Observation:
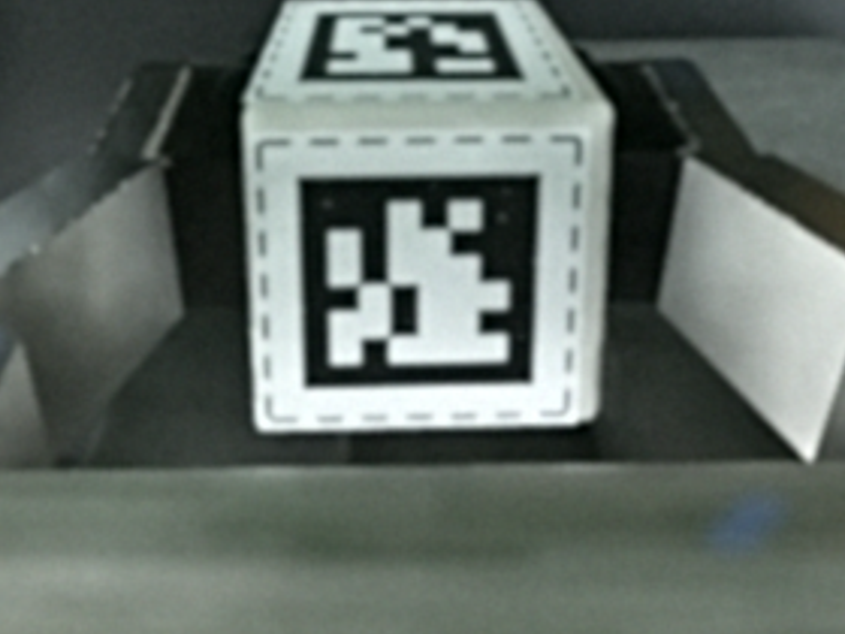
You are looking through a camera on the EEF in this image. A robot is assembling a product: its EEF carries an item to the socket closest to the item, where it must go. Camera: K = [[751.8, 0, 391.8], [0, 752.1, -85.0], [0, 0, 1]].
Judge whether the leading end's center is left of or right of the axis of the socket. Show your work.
Leading end at [417, 311], socket at [483, 392]
Gap along the axis ≈ 10.8 mm
Pushed straight in, it lands at [417, 391]
Its miss has a component of 66.5 px left
Scale that way ≈ 9.23 px/mm
Offset = 66.5 / 9.23 = 7.2 mm
Answer: Left
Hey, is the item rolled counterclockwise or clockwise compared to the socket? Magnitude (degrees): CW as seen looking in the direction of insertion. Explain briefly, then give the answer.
Across its leading end, its midline runs from [274, 314] to [558, 308]
Matched to the socket, that would run from [275, 312] to [558, 310]
So it's rolled about 1° counterclockwise
Answer: 1° counterclockwise
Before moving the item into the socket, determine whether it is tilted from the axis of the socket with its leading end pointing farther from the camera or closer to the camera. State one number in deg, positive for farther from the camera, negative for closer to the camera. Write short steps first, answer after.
If it were straight, the item would be seen about 46° from end-on
It's seen about 52° from end-on
Its rear end leans 52 - 46 = 6° farther from the camera, so its leading end points closer to the camera
Answer: -6
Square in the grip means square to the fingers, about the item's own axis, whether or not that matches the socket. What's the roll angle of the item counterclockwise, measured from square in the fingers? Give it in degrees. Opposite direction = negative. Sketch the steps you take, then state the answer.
Across its leading end, its midline runs from [274, 314] to [558, 308]
Square in the fingers, that would run from [274, 312] to [558, 309]
So it's rolled about 1° counterclockwise
Answer: +1
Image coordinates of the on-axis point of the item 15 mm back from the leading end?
[417, 179]
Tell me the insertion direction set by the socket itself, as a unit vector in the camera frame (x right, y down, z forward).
[0.01, 0.96, 0.28]
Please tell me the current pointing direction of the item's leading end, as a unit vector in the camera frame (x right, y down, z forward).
[0.00, 0.98, 0.18]
